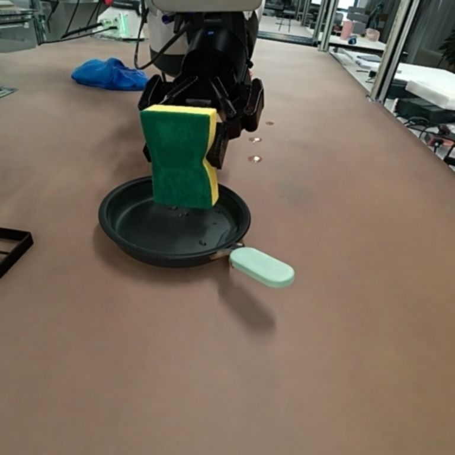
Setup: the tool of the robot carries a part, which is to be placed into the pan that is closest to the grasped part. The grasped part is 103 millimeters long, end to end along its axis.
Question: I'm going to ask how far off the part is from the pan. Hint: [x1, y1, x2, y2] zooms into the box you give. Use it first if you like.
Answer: [20, 60, 260, 300]
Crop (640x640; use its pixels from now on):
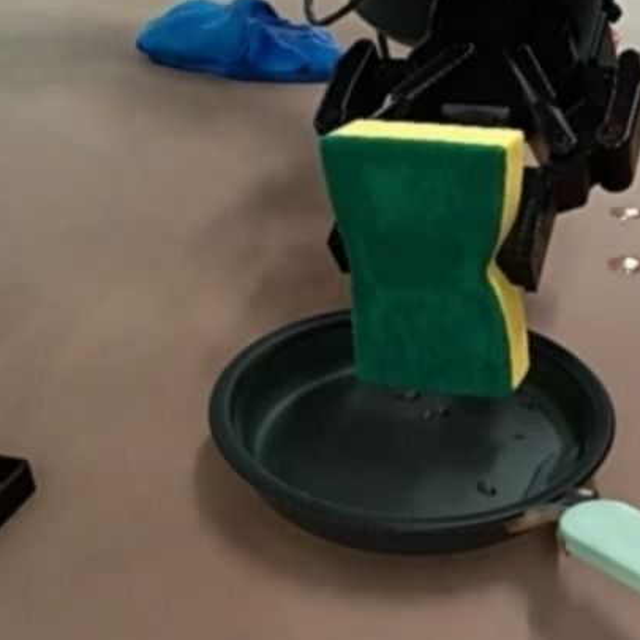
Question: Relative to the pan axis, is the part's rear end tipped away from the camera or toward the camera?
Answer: away
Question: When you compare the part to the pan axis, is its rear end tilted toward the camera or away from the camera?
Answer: away
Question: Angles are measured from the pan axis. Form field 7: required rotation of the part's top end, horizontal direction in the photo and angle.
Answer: Right, 6°
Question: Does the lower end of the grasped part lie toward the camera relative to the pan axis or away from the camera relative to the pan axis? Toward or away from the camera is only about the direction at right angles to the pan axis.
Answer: away
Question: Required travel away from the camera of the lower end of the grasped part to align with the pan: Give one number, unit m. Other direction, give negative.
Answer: -0.0095
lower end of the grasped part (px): (434, 378)
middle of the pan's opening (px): (420, 396)
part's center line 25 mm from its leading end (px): (429, 324)
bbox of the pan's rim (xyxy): [226, 310, 603, 516]
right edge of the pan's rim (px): (601, 404)
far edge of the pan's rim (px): (424, 310)
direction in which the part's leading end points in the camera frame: [0.00, 0.83, 0.56]
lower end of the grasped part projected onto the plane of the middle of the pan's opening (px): (433, 384)
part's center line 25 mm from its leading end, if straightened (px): (436, 326)
